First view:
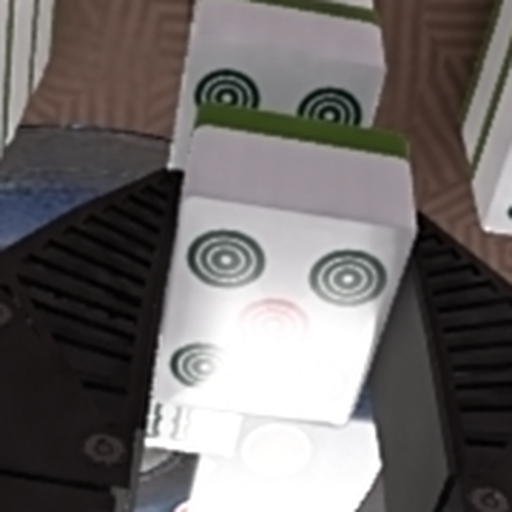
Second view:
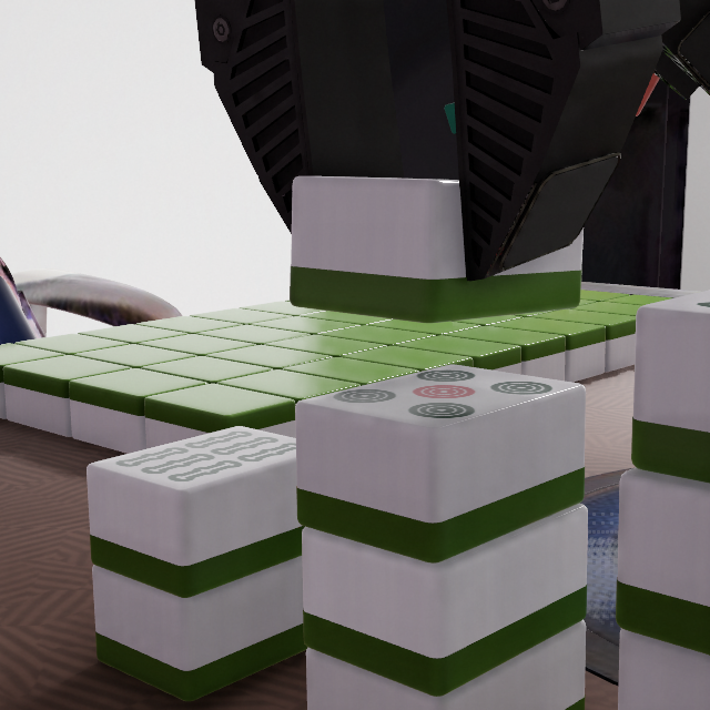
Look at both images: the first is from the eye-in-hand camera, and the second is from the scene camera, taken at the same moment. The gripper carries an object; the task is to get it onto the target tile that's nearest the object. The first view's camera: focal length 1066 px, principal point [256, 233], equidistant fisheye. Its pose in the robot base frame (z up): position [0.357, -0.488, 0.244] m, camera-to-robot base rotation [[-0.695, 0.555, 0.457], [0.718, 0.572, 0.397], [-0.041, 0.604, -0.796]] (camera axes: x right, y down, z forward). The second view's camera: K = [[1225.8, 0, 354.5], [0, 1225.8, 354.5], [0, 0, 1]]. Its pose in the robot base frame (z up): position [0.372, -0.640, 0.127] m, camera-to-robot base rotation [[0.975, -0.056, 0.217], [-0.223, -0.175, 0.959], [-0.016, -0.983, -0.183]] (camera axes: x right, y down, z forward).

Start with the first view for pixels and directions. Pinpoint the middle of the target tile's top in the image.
[266, 163]
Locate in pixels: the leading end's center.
[279, 226]
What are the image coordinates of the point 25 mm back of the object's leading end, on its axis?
[273, 325]
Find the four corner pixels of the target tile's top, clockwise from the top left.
[191, 31], [389, 66], [331, 277], [158, 249]
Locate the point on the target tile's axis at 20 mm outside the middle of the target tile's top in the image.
[262, 226]
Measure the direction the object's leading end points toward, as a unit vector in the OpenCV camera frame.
[0.05, -0.65, 0.76]
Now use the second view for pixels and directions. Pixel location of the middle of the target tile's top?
[443, 391]
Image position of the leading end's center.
[438, 307]
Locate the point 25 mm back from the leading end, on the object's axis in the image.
[443, 179]
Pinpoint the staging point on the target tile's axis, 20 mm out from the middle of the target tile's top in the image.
[443, 290]
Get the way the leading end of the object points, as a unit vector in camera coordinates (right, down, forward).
[-0.03, 0.99, 0.14]
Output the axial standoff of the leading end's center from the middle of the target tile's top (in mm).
16 mm
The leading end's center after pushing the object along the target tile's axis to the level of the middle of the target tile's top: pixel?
[438, 387]
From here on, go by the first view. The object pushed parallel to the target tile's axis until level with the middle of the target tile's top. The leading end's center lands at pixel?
[281, 176]
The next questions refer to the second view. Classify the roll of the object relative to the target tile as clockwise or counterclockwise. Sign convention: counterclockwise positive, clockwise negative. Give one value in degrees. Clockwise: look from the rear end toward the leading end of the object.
0
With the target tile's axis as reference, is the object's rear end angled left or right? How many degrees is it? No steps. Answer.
right, 2 degrees
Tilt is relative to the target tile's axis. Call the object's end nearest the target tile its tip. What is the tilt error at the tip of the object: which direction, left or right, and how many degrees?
Left, 2°
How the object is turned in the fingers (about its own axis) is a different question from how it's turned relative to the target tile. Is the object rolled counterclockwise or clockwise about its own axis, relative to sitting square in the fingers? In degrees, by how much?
counterclockwise, 1 degree
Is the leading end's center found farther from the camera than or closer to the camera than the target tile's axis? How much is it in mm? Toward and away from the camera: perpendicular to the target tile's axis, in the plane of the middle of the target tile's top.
farther, 4 mm
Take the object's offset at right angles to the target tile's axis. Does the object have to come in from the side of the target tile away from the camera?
Yes
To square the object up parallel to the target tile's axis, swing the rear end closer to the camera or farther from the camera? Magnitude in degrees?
closer, 3 degrees
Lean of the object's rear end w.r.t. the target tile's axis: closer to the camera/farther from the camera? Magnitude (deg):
farther, 3 degrees
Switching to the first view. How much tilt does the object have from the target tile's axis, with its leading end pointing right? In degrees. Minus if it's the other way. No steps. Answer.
+1
